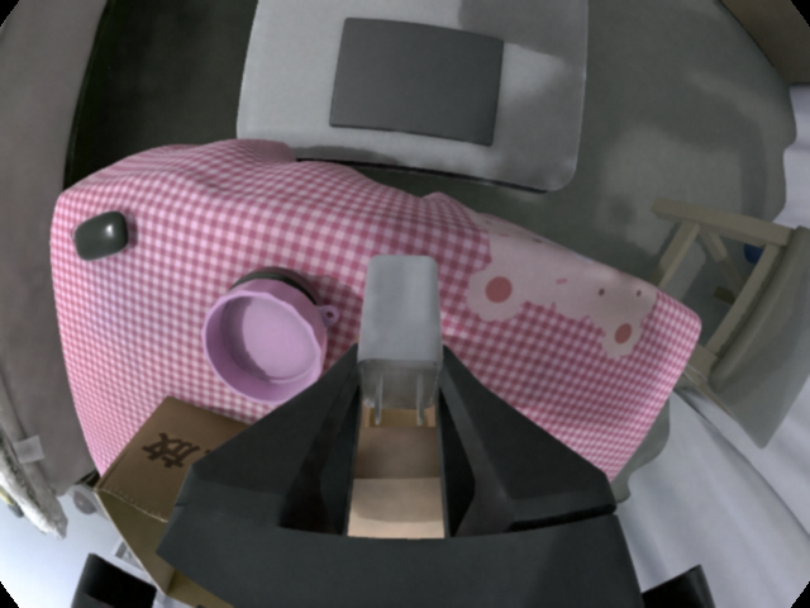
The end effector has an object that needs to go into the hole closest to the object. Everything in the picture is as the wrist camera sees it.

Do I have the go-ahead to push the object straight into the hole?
No. Swing the object's back end 30.4 degrees away from the camera, pivoting on its leading end. Turn it 2.4 degrees counterclockwise, as seen from its back end. Then guide it straight in.
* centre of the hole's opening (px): (399, 391)
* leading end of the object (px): (399, 360)
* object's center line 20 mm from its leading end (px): (400, 334)
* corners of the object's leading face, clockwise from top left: (375, 317), (425, 319), (428, 409), (369, 408)
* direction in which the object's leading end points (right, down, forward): [-0.03, 0.62, 0.78]
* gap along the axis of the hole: 16.3 mm
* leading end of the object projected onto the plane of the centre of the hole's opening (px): (399, 391)
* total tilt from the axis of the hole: 30.4 degrees
